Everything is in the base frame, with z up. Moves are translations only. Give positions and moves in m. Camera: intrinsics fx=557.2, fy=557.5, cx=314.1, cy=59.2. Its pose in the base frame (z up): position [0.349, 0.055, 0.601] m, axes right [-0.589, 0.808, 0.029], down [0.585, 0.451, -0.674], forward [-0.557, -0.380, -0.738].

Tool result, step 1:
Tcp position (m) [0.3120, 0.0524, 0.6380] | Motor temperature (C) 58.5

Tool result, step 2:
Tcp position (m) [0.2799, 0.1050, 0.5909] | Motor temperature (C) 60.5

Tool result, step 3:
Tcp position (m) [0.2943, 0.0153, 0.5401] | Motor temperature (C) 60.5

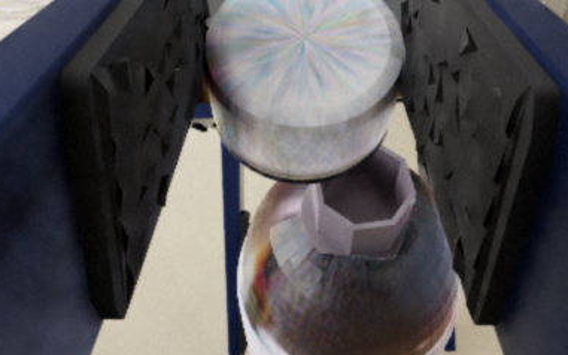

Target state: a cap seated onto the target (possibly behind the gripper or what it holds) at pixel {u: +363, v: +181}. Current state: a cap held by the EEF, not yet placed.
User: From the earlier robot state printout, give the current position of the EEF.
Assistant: [0.2943, 0.0153, 0.5401]
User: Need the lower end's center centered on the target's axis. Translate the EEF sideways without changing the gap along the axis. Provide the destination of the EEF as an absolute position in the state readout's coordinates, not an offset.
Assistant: [0.2763, 0.0219, 0.5401]
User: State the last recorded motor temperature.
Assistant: 60.5 C
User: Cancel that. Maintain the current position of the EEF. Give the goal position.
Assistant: [0.2943, 0.0153, 0.5401]
